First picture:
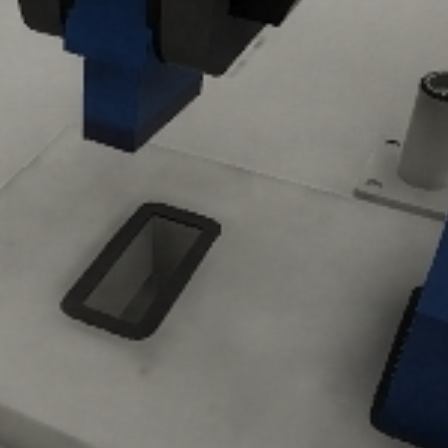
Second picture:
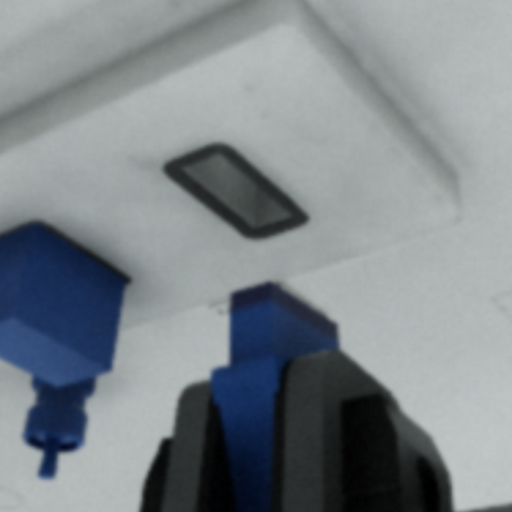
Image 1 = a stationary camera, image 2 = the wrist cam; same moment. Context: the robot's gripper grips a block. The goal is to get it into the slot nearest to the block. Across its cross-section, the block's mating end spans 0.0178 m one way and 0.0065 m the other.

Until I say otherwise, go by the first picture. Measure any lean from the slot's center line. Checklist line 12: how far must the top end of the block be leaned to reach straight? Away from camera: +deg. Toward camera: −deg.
-3.9°

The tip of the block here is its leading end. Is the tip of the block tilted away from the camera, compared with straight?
No

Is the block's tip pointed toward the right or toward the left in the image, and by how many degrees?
Toward the left, 3.1°

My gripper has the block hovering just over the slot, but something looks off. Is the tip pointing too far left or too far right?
Too far left.

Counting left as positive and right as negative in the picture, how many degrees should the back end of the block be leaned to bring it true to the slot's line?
3.1°

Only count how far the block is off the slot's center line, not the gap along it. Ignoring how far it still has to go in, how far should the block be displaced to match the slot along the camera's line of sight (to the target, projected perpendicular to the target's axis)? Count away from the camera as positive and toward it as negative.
-8 mm
